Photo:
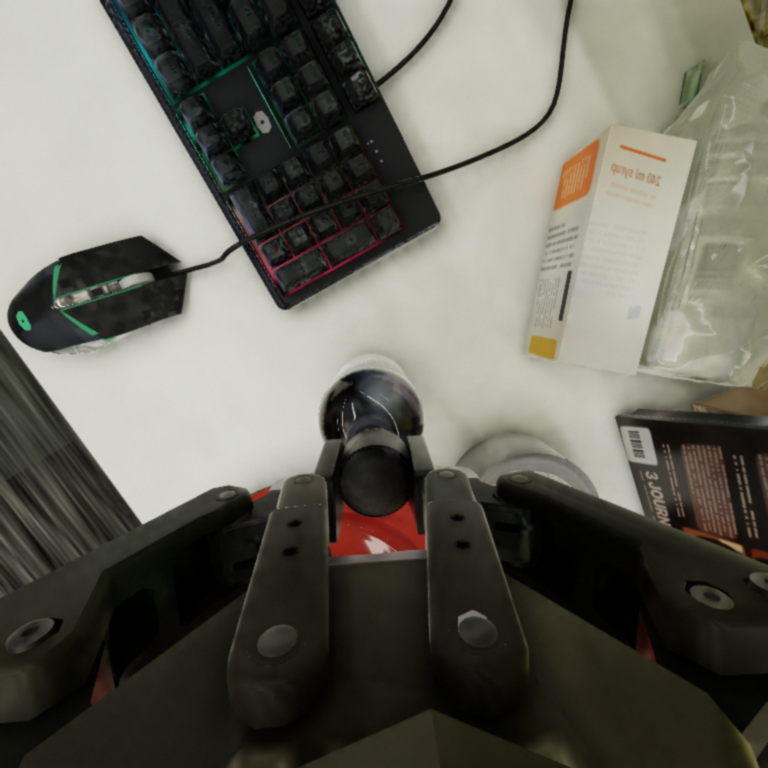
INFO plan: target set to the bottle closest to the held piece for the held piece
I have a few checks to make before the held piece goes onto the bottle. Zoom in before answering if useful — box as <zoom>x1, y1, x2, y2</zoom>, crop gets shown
<zoom>310, 410, 430, 530</zoom>
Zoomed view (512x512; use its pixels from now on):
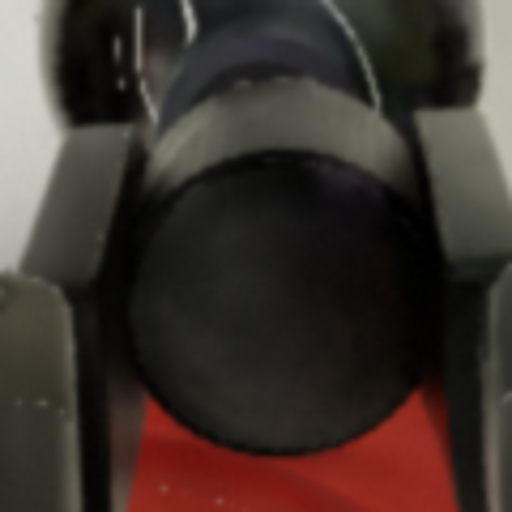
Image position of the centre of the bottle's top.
(260, 136)
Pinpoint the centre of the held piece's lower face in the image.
(281, 219)
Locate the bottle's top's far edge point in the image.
(261, 235)
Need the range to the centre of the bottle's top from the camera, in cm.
17.6 cm
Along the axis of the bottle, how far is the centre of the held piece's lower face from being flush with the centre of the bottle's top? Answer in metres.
0.024 m
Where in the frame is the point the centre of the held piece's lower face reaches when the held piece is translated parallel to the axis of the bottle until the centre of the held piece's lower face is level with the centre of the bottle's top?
(279, 137)
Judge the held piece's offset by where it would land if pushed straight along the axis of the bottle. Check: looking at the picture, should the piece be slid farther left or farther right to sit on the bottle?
Farther left
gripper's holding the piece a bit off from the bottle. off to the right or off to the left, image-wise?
to the right
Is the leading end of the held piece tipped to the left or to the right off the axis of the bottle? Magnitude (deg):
0 degrees
